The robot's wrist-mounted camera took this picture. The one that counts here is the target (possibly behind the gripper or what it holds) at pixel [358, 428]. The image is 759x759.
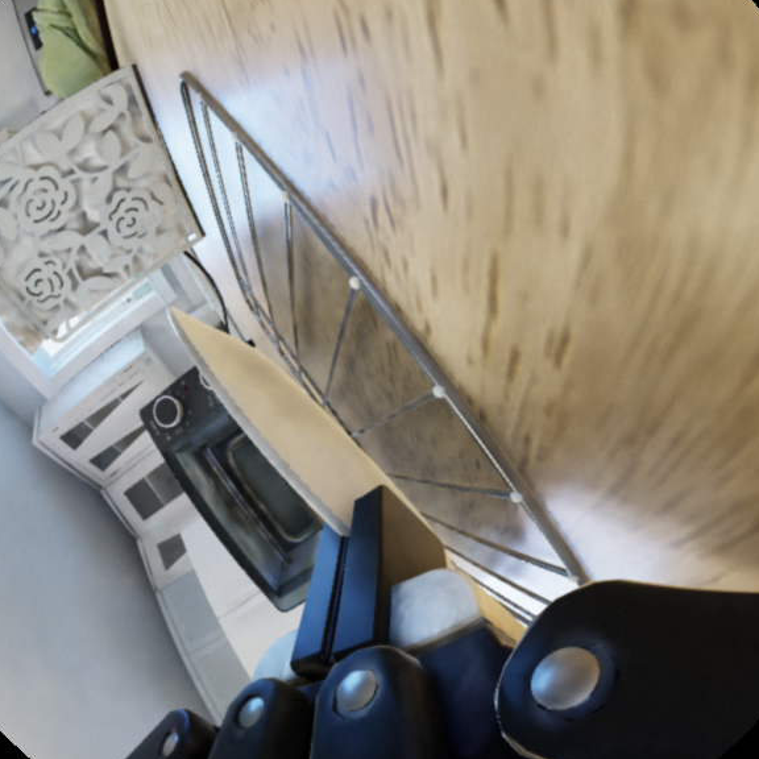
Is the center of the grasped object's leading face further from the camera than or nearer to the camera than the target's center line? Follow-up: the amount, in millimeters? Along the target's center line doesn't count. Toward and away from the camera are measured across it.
Hard to tell from this view: probably between 9.0 mm nearer and 7.0 mm further. A closer look or another angle would help.
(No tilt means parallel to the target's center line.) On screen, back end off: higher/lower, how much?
Lower, 6°
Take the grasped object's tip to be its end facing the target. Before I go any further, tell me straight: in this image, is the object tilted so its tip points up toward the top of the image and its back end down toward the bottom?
Yes
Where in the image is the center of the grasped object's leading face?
(345, 450)
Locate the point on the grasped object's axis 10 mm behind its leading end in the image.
(327, 467)
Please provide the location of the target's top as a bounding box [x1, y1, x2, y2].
[170, 64, 656, 702]
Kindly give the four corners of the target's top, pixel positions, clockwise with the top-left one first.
(170, 64), (656, 702), (444, 568), (244, 302)
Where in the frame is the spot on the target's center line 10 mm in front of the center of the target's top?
(339, 442)
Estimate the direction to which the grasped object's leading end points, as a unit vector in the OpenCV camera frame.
[0.71, -0.64, 0.30]
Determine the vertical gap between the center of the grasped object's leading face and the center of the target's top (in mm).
10.3 mm
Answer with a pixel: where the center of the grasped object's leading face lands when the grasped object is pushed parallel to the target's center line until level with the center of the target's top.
(365, 435)
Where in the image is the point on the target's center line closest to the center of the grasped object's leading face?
(339, 443)
